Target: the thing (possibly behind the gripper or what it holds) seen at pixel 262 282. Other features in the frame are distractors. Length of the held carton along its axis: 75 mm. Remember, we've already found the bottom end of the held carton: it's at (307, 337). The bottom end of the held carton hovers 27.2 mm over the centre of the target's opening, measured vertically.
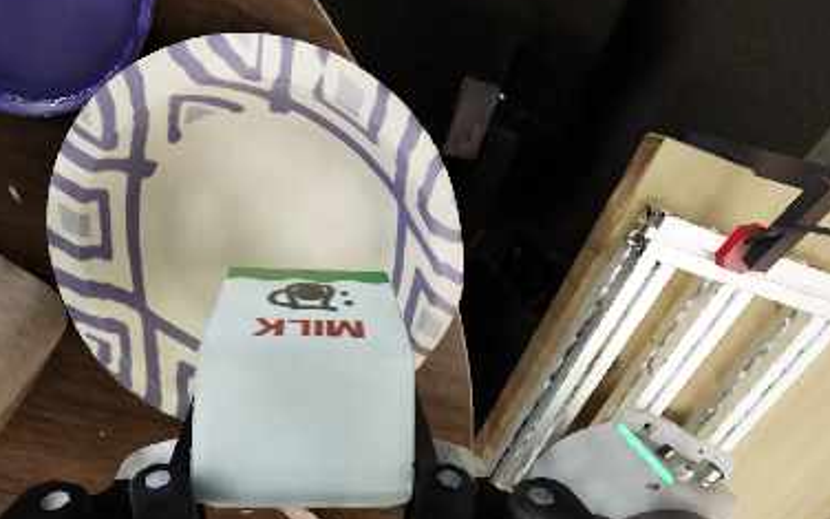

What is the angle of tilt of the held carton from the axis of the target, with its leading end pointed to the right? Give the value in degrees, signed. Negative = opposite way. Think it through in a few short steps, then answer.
Leading end at (307, 337)
50 mm back along its center line: (307, 426)
If it were straight, that would be at (307, 425)
The difference has a component of 0.2 px to the left
At about 3.73 px/mm, that's 0.2 / 3.73 = 0.1 mm
Its rear end leans asin(0.1 / 50) = 0° that way
So: 0

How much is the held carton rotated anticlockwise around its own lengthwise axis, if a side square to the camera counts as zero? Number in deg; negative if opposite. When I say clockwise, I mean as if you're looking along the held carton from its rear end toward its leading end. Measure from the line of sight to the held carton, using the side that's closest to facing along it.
-1

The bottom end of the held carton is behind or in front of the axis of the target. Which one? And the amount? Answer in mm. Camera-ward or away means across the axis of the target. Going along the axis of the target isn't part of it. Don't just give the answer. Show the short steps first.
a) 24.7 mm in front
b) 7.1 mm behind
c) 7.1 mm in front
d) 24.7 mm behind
Leading end at (307, 337), target at (262, 282)
Gap along the axis ≈ 27.2 mm
Pushed straight in, it lands at (307, 304)
Its miss has a component of 17.4 px away from the viewer
Scale that way ≈ 2.46 px/mm
Offset = 17.4 / 2.46 = 7.1 mm
So: b

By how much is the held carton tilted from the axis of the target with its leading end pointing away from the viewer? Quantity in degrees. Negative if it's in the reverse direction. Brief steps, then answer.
Leading end at (307, 337)
50 mm back along its center line: (307, 426)
If it were straight, that would be at (307, 425)
The difference has a component of 1.4 px away from the viewer
At about 2.99 px/mm, that's 1.4 / 2.99 = 0.5 mm
Its rear end leans asin(0.5 / 50) = 1° that way, so its leading end points toward the viewer
So: -1
